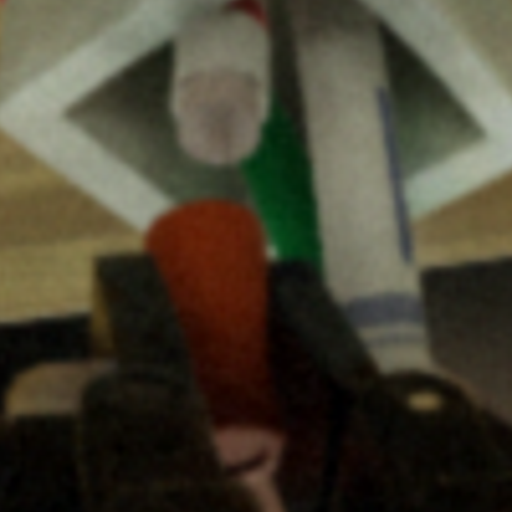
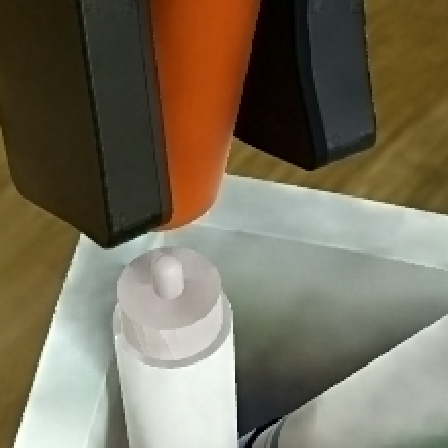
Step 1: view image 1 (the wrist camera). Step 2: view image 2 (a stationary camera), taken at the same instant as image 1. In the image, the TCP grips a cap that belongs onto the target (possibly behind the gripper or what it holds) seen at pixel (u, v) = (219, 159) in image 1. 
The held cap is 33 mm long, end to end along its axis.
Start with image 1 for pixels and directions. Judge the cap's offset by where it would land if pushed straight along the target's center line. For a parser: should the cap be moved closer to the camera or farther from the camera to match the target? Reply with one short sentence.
It should be moved farther from the camera.

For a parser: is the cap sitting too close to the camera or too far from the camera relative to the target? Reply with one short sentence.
It is too close to the camera.

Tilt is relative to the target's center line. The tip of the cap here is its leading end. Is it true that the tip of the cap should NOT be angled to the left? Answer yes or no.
yes

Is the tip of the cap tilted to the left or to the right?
The tip is tilted to the left.

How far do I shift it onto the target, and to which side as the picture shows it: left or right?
2 mm to the right

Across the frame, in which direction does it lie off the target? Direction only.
left

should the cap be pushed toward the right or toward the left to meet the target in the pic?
toward the right

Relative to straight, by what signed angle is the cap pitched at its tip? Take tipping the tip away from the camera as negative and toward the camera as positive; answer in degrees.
-1.6°
